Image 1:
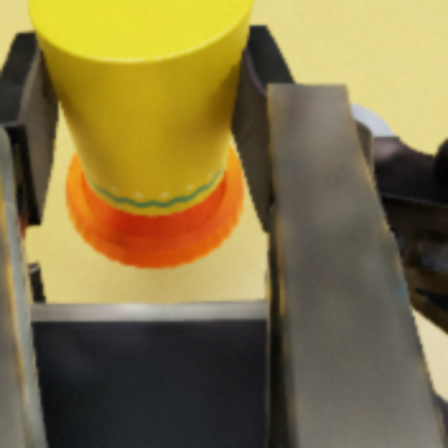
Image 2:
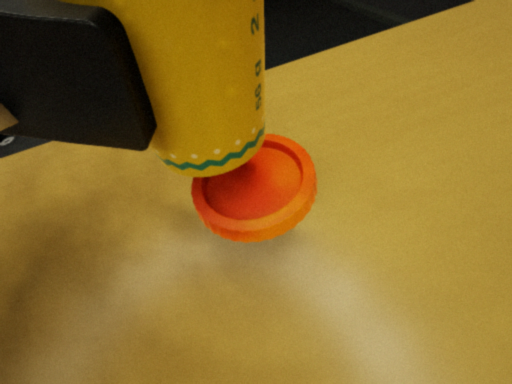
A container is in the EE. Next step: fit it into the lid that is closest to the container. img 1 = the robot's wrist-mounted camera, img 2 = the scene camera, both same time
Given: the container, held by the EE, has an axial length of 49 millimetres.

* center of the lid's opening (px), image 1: [153, 175]
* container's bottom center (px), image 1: [153, 158]
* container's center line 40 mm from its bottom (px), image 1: [142, 26]
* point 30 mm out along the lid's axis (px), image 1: [149, 100]
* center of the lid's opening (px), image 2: [250, 174]
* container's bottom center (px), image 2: [212, 137]
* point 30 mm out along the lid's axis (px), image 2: [229, 103]
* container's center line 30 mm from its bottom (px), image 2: [172, 25]
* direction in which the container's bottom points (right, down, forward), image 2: [0.12, 0.61, 0.79]
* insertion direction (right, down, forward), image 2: [0.18, 0.58, 0.79]
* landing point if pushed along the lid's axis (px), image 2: [228, 175]
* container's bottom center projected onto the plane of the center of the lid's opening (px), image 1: [155, 201]
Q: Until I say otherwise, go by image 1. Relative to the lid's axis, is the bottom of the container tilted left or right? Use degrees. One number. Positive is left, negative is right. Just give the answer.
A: -1
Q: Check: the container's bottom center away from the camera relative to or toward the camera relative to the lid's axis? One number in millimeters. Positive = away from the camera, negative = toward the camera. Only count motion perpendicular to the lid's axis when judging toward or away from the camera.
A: -9
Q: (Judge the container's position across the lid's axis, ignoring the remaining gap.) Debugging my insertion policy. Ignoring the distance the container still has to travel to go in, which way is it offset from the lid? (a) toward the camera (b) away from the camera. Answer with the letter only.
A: a
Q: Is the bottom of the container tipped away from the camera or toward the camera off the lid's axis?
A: toward
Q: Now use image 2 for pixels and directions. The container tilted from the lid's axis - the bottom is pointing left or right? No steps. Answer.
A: left
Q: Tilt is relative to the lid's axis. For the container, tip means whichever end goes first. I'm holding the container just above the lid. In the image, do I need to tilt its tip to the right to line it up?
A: Yes
